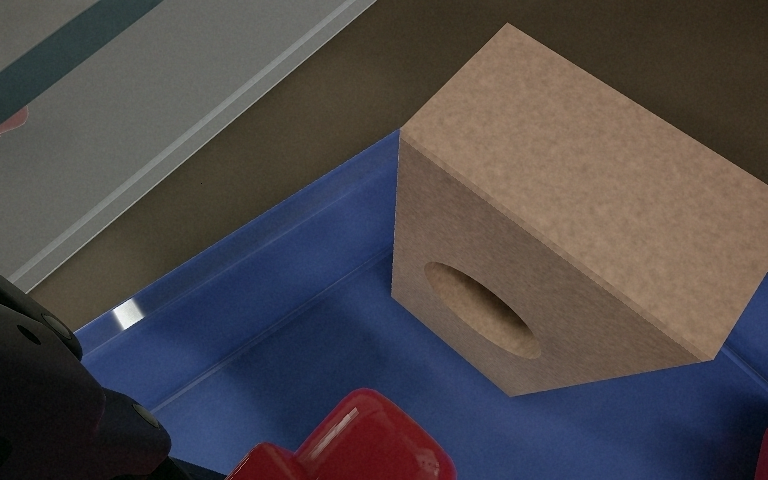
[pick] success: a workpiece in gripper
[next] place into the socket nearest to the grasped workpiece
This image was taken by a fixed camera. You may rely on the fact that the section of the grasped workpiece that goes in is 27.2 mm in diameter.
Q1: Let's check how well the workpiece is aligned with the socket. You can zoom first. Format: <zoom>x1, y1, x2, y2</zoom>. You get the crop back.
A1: <zoom>260, 90, 650, 480</zoom>
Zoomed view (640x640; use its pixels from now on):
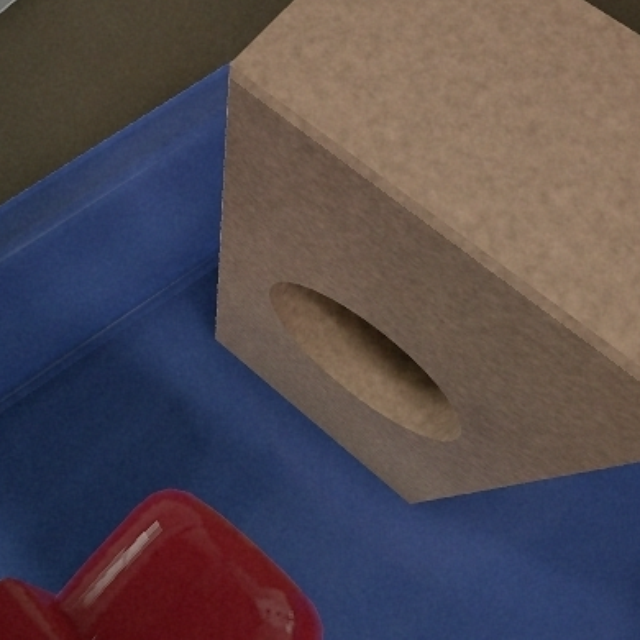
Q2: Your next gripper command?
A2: Move the workpiece 4 mm to the left and 7 mm further from the camera. Then push it straight in.
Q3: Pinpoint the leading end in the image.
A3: [251, 546]
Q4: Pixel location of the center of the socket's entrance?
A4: [358, 362]
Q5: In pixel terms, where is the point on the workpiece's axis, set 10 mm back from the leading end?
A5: [196, 616]
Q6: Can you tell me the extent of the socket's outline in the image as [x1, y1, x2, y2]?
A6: [269, 281, 460, 441]
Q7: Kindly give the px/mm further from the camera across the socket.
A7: 2.1
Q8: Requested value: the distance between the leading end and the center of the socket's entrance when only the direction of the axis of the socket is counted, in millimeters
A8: 28 mm
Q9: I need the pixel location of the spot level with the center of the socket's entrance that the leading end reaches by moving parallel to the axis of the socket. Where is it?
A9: [391, 369]
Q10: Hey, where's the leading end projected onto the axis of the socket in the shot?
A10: [226, 525]
